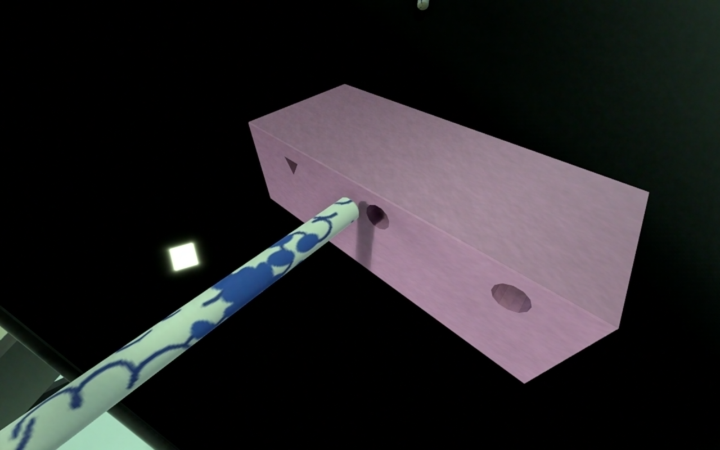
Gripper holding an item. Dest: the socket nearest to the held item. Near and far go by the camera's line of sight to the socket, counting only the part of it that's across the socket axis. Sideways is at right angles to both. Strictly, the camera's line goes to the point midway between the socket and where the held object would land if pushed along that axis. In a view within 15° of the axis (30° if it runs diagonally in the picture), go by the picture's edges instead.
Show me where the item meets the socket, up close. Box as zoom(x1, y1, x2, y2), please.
zoom(290, 130, 440, 280)
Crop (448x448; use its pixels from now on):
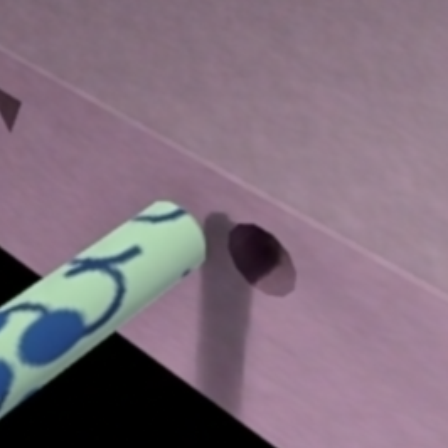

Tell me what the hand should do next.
Move the item 7.0 mm toward the bottom of the picture and 2.8 mm further from the camera. Then guide it straight in.

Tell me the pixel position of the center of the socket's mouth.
[261, 260]

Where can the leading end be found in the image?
[183, 230]

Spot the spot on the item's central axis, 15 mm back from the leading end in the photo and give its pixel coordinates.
[59, 319]

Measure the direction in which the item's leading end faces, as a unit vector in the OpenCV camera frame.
[0.68, -0.53, 0.51]

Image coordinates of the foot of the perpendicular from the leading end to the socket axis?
[217, 297]

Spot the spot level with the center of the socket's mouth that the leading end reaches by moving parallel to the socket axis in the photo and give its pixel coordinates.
[230, 195]

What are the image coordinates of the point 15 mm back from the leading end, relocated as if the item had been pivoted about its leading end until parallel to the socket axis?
[62, 321]
